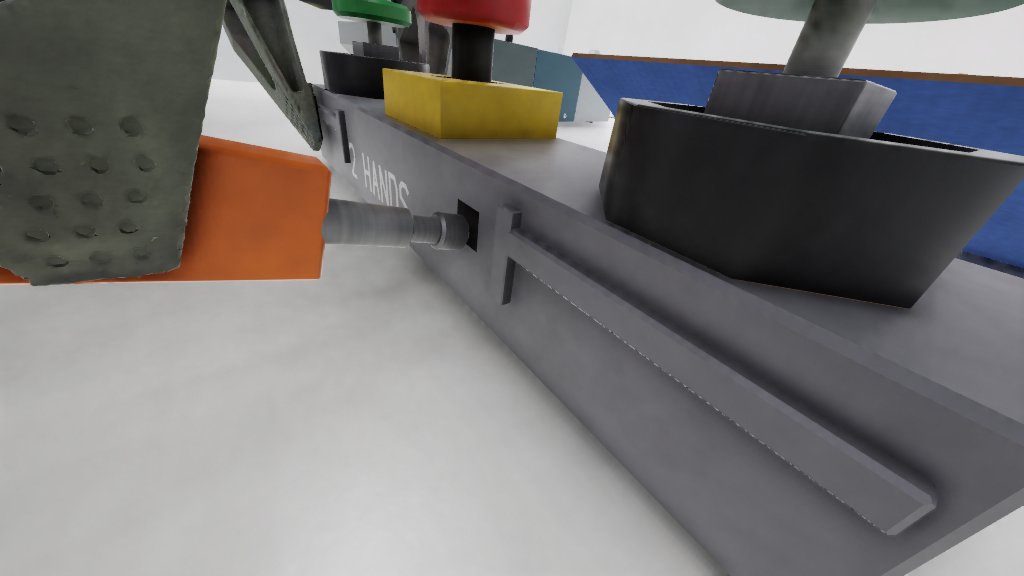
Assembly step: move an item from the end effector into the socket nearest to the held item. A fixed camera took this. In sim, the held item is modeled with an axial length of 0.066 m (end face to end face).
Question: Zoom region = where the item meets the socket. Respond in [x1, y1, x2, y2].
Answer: [340, 130, 530, 320]
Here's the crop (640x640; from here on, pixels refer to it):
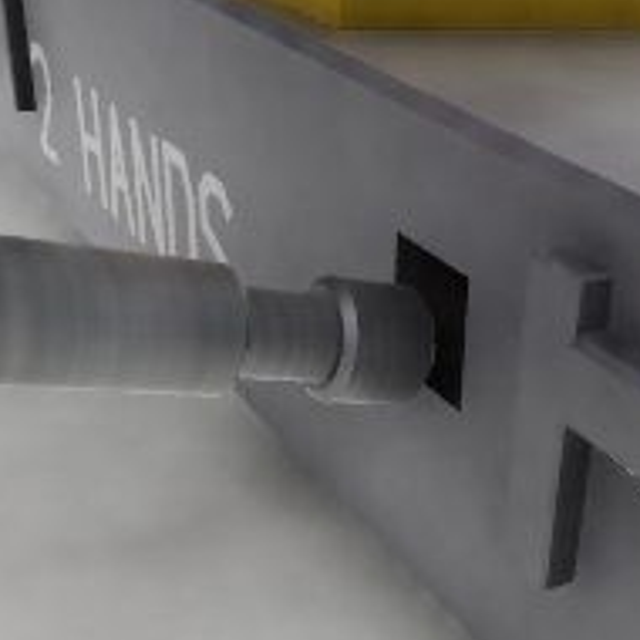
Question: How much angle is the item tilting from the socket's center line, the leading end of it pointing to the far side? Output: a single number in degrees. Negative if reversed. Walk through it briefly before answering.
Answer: If it were straight, the item would be seen about 63° from end-on
It's seen about 57° from end-on
Its tail end leans 63 - 57 = 6° to the near side, so its leading end points to the far side
So: 6
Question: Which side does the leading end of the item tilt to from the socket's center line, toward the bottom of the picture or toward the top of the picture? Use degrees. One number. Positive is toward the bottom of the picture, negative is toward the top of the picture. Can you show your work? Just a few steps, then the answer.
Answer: Leading end at (406, 345)
20 mm back along its center line: (107, 320)
If it were straight, that would be at (104, 398)
The difference has a component of 75.9 px toward the top of the picture
At about 17.82 px/mm, that's 75.9 / 17.82 = 4.3 mm
Its tail end leans asin(4.3 / 20) = 12° that way, so its leading end points toward the bottom of the picture
So: 12
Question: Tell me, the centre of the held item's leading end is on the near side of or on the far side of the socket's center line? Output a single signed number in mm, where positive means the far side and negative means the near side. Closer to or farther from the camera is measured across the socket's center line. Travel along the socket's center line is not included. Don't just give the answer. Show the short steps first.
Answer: Leading end at (406, 345), socket at (428, 320)
Gap along the axis ≈ 1.4 mm
Pushed straight in, it lands at (424, 342)
Its miss has a component of 7.9 px to the far side
Scale that way ≈ 6.92 px/mm
Offset = 7.9 / 6.92 = 1.1 mm
So: 1.1
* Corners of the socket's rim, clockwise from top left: (396, 230), (469, 277), (461, 412), (393, 358)
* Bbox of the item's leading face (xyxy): [375, 285, 440, 404]
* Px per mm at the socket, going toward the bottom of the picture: 15.1
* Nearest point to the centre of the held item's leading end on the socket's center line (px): (410, 323)
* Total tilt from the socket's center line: 14°
